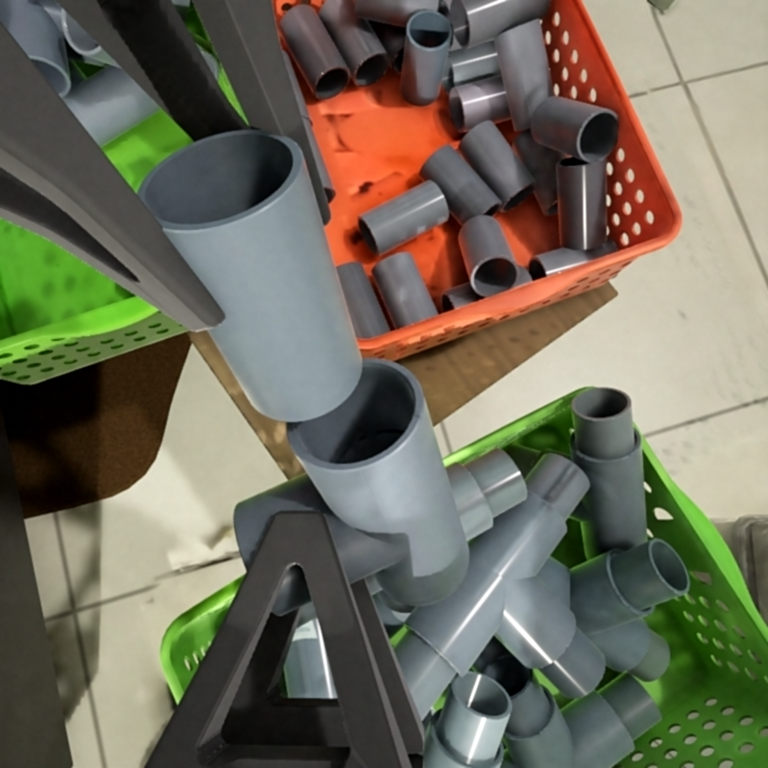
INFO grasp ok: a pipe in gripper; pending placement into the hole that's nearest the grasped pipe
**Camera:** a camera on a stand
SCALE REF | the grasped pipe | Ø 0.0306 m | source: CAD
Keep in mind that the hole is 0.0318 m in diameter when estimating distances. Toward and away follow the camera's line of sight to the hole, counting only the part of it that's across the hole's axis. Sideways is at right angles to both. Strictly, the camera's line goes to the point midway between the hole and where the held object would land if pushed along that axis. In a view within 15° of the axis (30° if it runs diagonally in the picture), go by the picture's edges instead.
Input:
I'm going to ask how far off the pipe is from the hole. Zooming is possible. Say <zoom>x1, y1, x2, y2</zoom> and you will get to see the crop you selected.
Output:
<zoom>100, 40, 560, 500</zoom>
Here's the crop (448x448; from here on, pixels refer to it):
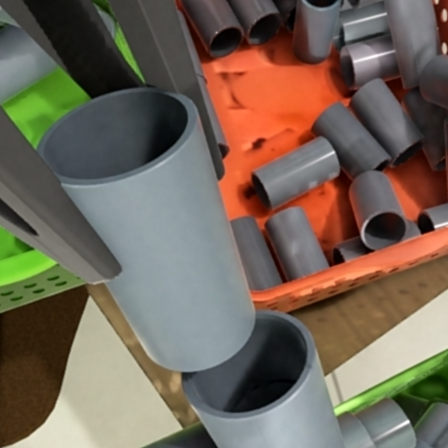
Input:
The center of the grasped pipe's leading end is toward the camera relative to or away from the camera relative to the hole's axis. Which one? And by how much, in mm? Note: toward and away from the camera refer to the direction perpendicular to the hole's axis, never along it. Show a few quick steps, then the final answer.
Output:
Leading end at (198, 323), hole at (246, 360)
Gap along the axis ≈ 12.8 mm
Pushed straight in, it lands at (214, 353)
Its miss has a component of 20.6 px away from the camera
Scale that way ≈ 2.65 px/mm
Offset = 20.6 / 2.65 = 7.8 mm
Answer: Away, 7.8 mm
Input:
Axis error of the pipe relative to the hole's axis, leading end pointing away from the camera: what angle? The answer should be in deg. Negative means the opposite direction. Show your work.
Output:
If it were straight, the pipe would be seen about 48° from end-on
It's seen about 42° from end-on
Its tail end leans 48 - 42 = 6° toward the camera, so its leading end points away from the camera
Answer: 6
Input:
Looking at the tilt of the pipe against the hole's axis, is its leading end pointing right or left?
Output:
Left
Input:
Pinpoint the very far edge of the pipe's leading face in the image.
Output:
(181, 286)
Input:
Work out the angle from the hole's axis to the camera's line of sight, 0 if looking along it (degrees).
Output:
42 degrees
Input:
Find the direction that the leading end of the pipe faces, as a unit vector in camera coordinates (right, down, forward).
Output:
[0.15, 0.60, 0.79]
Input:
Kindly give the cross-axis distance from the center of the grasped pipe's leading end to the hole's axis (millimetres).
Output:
10.6 mm
